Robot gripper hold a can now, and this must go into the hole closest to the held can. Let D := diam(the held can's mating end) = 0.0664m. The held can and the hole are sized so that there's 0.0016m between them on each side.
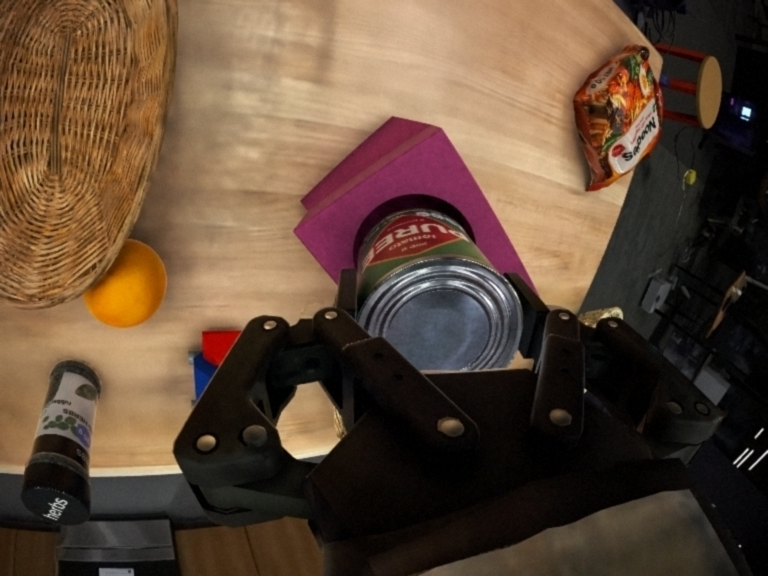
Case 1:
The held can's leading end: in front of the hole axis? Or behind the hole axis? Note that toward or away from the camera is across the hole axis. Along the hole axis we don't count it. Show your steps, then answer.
Leading end at [416, 265], hole at [415, 255]
Gap along the axis ≈ 2.7 mm
Pushed straight in, it lands at [416, 264]
Its miss has a component of 9.1 px away from the viewer
Scale that way ≈ 1.64 px/mm
Offset = 9.1 / 1.64 = 5.5 mm
Answer: behind
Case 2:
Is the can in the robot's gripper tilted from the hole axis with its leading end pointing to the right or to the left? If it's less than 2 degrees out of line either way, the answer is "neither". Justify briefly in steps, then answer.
Leading end at [416, 265]
50 mm back along its center line: [430, 308]
If it were straight, that would be at [424, 311]
The difference has a component of 7.2 px to the right
At about 2.28 px/mm, that's 7.2 / 2.28 = 3.2 mm
Its tail end leans asin(3.2 / 50) = 4° that way, so its leading end points to the left
Answer: left
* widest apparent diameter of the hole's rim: 123 px
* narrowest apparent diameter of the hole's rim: 114 px
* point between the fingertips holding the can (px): [428, 283]
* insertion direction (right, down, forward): [0.01, -0.45, 0.89]
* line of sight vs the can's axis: 23 degrees
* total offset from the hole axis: 5.5 mm
